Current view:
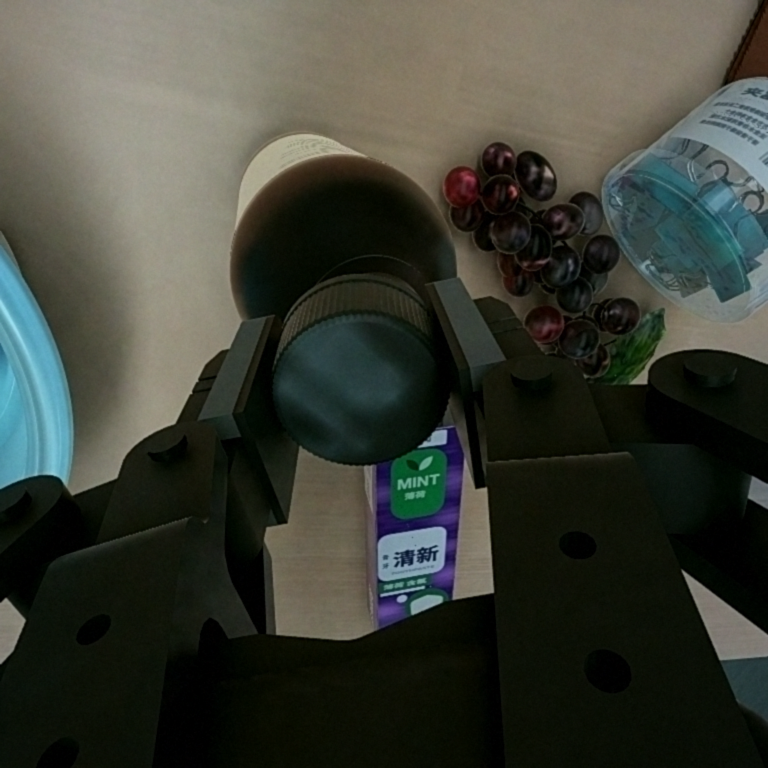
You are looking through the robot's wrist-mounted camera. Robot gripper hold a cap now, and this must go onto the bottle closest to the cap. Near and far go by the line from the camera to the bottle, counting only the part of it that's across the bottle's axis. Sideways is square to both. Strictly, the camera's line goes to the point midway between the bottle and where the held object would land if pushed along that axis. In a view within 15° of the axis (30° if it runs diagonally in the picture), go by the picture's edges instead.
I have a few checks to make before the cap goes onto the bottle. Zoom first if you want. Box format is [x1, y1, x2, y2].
[80, 130, 470, 520]
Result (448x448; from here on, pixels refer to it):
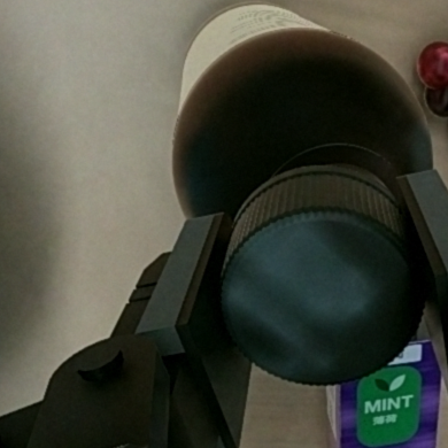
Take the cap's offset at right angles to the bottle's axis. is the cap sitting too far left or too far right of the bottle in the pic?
too far left
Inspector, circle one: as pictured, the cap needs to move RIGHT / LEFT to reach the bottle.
Right
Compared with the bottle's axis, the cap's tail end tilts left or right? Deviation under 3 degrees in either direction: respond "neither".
Left
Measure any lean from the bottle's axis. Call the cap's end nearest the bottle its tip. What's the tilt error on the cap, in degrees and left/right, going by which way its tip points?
10° right
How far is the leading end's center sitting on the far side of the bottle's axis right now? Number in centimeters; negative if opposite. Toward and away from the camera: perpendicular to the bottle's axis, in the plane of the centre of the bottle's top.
-0.57
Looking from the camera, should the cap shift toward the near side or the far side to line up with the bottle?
Far side
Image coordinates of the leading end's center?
(322, 254)
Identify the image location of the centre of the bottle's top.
(335, 223)
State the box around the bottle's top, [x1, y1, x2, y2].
[255, 145, 411, 293]
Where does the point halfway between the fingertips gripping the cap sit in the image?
(323, 260)
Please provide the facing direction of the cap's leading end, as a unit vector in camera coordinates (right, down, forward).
[-0.05, -0.49, 0.87]
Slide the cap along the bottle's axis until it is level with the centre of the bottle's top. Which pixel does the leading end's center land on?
(302, 210)
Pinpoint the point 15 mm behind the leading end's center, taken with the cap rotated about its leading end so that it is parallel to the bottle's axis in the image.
(340, 296)
